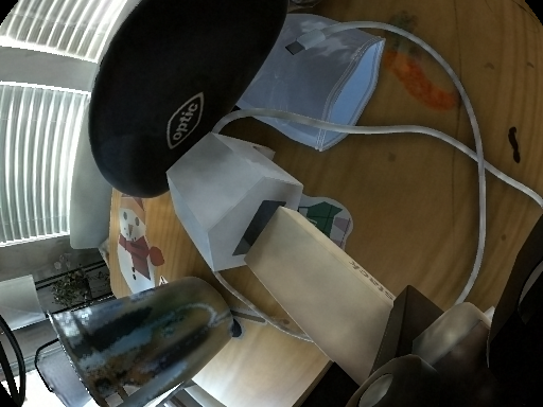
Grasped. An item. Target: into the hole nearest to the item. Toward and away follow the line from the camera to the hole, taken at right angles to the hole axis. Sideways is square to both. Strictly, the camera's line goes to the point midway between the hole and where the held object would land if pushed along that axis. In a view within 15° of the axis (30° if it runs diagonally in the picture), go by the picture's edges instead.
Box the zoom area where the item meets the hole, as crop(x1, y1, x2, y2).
crop(180, 140, 420, 380)
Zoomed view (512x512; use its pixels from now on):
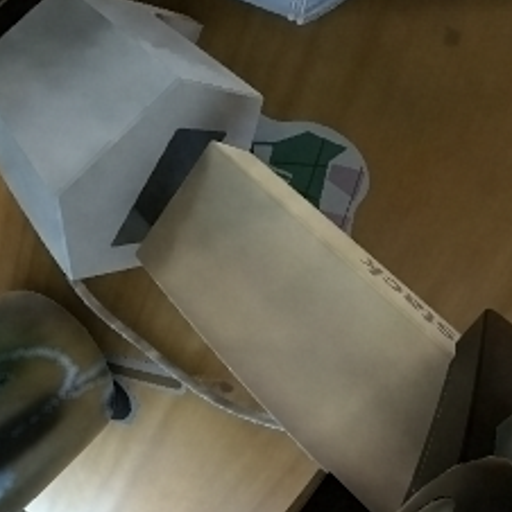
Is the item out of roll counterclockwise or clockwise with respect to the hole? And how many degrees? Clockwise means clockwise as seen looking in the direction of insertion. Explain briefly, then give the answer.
Across its leading end, its midline runs from (155, 254) to (231, 145)
Matched to the hole, that would run from (161, 254) to (226, 144)
So it's rolled about 7° clockwise
So: 7° clockwise
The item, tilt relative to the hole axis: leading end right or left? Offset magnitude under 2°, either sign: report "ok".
ok
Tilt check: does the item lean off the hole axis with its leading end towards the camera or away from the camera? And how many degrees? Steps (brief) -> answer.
If it were straight, the item would be seen about 64° from end-on
It's seen about 59° from end-on
Its rear end leans 64 - 59 = 5° towards the camera, so its leading end points away from the camera
So: 5° away
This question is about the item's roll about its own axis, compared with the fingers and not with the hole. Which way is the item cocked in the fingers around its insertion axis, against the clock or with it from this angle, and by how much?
With the clock, 8°
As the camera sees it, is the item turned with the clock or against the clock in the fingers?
with
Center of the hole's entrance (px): (168, 190)
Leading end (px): (192, 202)
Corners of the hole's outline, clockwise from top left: (177, 127), (228, 132), (161, 238), (109, 247)
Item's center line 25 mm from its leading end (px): (291, 303)
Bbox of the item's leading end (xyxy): [131, 138, 250, 254]
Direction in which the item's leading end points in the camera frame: [-0.60, -0.54, 0.59]
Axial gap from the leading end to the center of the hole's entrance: 4.9 mm
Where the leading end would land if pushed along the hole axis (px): (175, 185)
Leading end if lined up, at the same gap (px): (185, 208)
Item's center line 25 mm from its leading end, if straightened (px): (294, 304)
